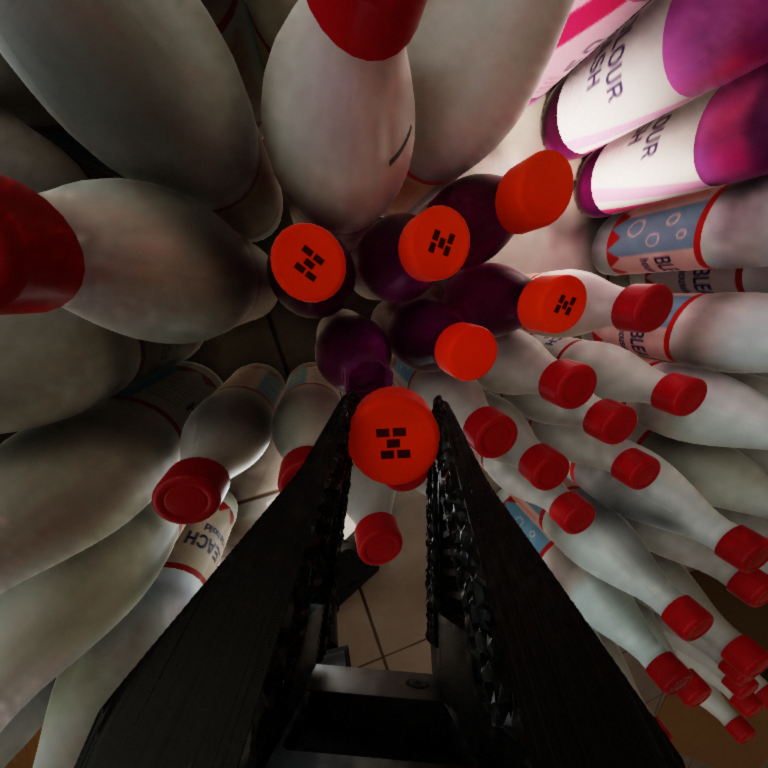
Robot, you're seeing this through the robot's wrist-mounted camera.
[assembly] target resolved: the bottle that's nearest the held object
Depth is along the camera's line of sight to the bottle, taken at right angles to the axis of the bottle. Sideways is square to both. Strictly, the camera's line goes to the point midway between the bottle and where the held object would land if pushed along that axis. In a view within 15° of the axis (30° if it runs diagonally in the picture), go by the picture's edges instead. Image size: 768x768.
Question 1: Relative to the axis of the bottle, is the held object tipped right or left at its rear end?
left
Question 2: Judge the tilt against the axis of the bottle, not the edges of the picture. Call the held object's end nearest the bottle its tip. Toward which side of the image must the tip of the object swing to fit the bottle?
Left
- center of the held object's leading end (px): x=392, y=427
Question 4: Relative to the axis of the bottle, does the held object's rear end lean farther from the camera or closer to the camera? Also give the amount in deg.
15° closer
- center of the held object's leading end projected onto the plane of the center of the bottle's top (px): x=373, y=391
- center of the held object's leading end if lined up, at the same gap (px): x=388, y=414
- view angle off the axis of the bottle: 21°
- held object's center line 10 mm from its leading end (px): x=393, y=436
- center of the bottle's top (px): x=369, y=382
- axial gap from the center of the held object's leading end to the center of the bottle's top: 38 mm
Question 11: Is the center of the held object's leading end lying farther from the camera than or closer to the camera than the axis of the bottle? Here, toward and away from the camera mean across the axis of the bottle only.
farther
